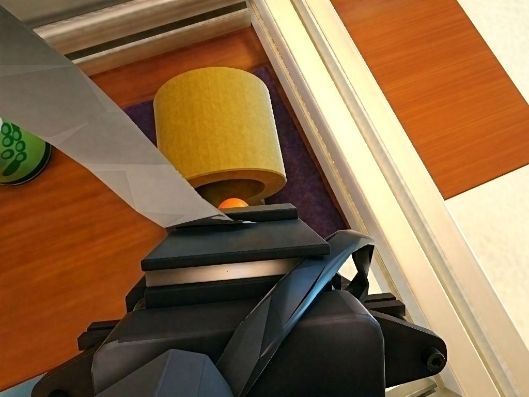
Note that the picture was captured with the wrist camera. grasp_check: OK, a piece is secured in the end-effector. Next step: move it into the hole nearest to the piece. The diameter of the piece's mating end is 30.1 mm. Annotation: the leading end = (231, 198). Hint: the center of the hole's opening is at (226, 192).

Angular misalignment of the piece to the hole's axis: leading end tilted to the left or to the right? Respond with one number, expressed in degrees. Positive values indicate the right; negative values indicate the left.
1
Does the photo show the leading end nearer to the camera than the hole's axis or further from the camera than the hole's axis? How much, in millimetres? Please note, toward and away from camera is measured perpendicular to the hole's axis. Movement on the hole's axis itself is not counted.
13.8 mm nearer
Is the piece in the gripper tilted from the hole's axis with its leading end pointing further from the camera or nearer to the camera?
Nearer
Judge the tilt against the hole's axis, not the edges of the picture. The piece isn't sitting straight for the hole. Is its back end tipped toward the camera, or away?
Away
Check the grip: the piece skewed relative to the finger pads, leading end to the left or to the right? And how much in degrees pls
Can't tell exactly from this view: probably between 35° left and 4° right. I'd look again from closer, or from another side.
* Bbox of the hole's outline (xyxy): [186, 178, 265, 204]
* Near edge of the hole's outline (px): (224, 180)
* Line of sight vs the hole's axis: 73°
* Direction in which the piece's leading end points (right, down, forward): [-0.13, -0.99, -0.05]
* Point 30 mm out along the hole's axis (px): (236, 258)
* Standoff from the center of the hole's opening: 6.8 mm
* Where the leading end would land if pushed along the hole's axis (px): (229, 182)
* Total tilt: 18°
